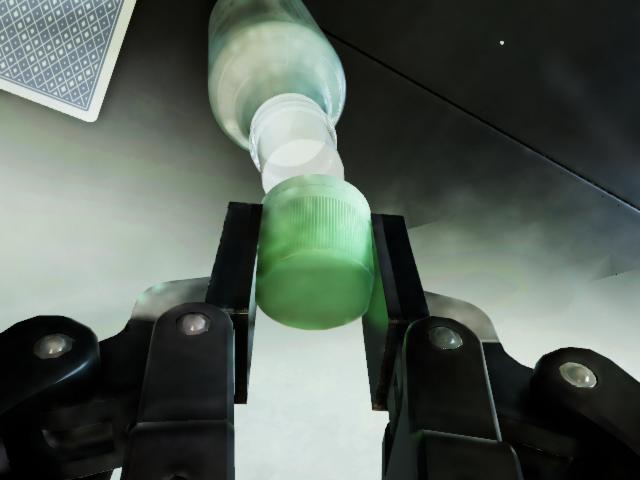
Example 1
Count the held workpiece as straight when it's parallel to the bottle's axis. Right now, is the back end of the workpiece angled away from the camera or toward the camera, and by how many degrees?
Away from the camera, 10 degrees
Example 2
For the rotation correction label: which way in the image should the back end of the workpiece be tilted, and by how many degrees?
Right, 11°
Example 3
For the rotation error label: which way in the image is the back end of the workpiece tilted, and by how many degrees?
Left, 11°
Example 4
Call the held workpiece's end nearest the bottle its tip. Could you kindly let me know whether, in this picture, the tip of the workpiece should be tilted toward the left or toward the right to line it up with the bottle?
The tip should be tilted toward the left.
